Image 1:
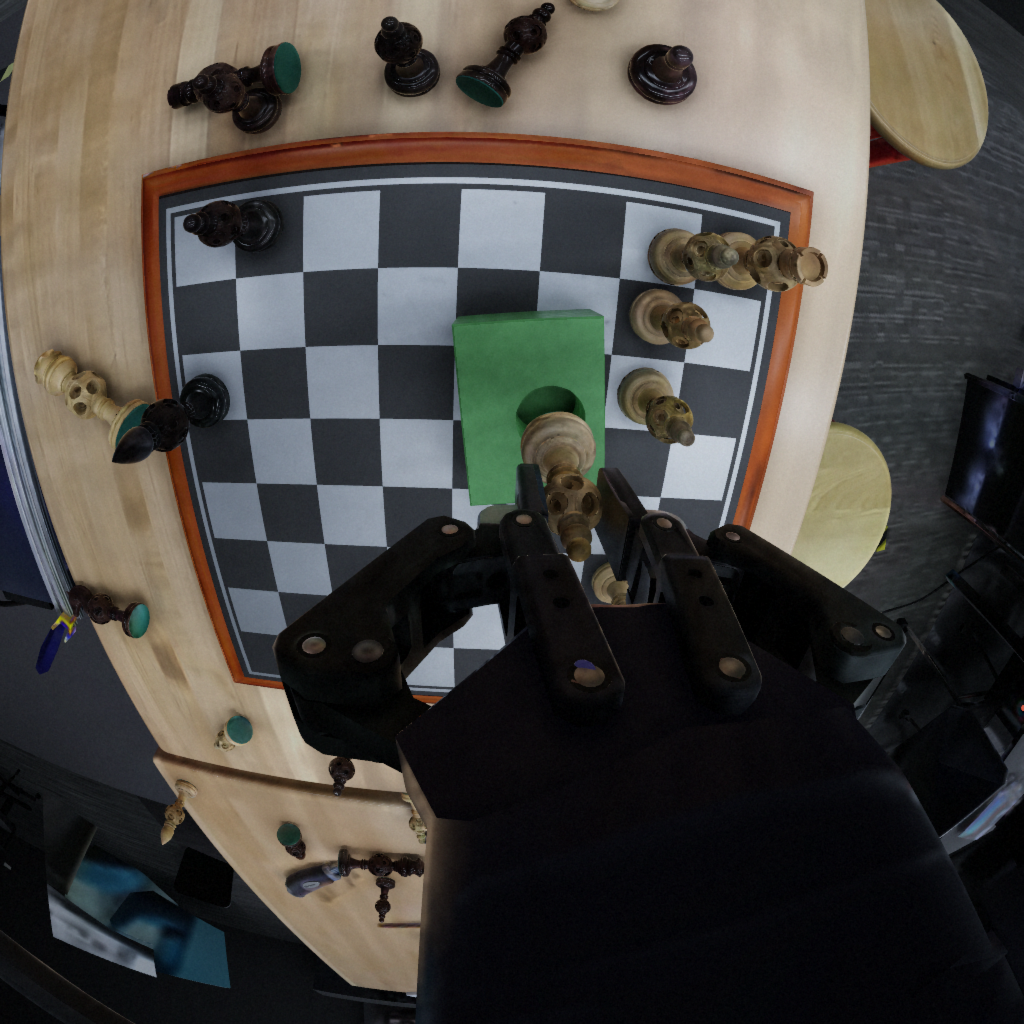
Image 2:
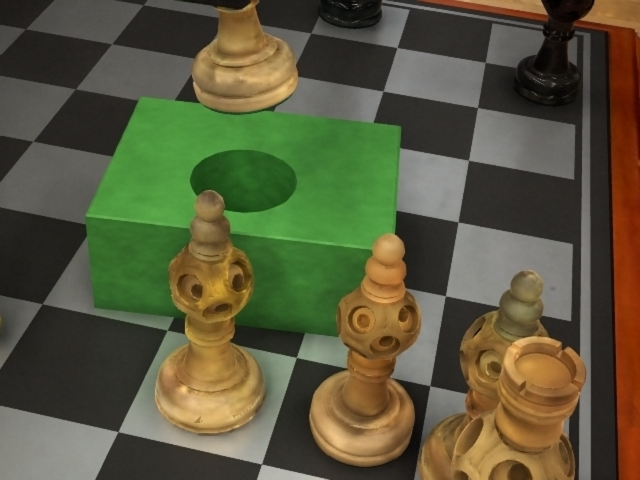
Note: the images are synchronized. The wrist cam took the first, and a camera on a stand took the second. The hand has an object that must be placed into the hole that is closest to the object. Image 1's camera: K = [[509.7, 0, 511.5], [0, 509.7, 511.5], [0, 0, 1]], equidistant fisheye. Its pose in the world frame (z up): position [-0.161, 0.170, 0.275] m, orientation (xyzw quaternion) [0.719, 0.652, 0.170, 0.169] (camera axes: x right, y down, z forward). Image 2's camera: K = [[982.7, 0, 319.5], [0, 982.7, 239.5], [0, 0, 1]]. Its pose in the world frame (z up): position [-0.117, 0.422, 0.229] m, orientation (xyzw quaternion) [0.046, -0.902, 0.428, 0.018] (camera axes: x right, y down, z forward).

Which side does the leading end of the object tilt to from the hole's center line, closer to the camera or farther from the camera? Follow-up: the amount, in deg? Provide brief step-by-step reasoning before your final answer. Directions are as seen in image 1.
If it were straight, the object would be seen about 21° from end-on
It's seen about 29° from end-on
Its back end leans 29 - 21 = 8° farther from the camera, so its leading end points closer to the camera
Answer: closer, 8 deg
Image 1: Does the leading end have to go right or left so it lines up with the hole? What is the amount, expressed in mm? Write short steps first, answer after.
Leading end at (556, 442), hole at (550, 419)
Gap along the axis ≈ 30.7 mm
Pushed straight in, it lands at (549, 419)
Its miss has a component of 1.1 px left
Scale that way ≈ 2.22 px/mm
Offset = 1.1 / 2.22 = 0.5 mm
Answer: right, 0.5 mm
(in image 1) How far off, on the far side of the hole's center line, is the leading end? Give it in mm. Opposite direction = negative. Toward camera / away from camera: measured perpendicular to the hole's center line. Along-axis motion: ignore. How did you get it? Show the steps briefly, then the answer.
Image 1: leading end at (556, 442), hole at (550, 419)
Image 2: leading end at (246, 89), hole at (244, 179)
Let g be the gap along the axis, d the offset away from image 1's camera, and s the offset to the right in image 1
s ≈ -0.5 mm
In image 1 it looks 9.4 mm out along the axis: 0.31 g + 0.95 d = 9.4
In image 2 it looks 25.1 mm out along the axis: 0.81 g - 0.07 d - 0.58 s = 25.1
Solving: g = 30.6 mm, d = -0.1 mm
Answer: -0.1
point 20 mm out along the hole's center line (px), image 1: (555, 434)
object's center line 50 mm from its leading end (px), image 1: (571, 519)
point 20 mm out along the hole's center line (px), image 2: (245, 122)
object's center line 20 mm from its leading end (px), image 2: (238, 22)
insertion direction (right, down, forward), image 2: [-0.07, 0.77, 0.63]
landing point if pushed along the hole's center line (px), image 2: (244, 178)
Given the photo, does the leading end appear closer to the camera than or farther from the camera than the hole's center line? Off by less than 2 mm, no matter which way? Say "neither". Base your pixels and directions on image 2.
neither
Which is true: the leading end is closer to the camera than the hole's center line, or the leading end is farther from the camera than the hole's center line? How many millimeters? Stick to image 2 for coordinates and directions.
farther, 0.5 mm
